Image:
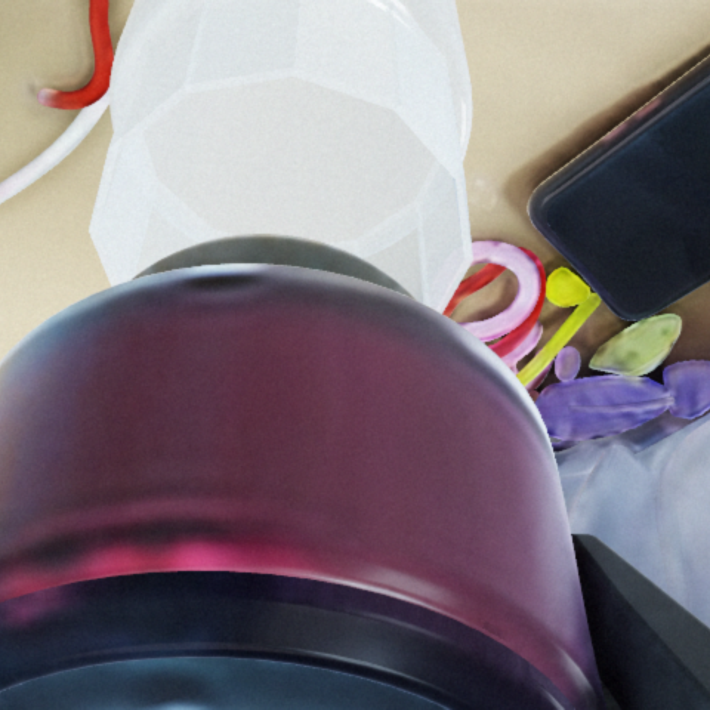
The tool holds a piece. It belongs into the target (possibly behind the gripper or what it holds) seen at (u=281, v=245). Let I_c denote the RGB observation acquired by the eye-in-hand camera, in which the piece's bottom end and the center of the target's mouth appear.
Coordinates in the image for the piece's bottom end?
[272, 369]
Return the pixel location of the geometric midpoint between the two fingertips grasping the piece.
[257, 568]
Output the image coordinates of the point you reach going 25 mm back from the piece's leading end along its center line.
[259, 504]
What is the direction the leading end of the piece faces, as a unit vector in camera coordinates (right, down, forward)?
[0.02, -0.63, 0.78]
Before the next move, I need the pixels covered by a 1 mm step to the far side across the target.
5.0
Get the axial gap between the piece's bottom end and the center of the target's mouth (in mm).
31.1
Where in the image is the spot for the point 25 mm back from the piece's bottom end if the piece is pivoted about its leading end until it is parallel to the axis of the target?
[260, 513]
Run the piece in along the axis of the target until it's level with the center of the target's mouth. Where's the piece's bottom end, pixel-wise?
[282, 236]
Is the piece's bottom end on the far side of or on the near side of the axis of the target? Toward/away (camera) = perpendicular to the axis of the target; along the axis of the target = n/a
near side
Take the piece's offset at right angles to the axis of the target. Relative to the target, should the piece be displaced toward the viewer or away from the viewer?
Away from the viewer
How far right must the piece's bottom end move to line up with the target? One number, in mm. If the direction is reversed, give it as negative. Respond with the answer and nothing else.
-0.1
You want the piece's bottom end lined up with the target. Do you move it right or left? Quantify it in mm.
0.1 mm left
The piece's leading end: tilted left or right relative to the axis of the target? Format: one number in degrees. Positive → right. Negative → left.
0
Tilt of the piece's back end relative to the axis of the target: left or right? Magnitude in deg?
0°
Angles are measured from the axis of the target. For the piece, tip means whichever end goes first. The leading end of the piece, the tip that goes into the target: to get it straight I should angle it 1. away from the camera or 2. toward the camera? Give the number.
2
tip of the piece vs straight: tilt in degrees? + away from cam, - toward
+4°
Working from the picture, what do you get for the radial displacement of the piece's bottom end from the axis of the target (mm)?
1.9
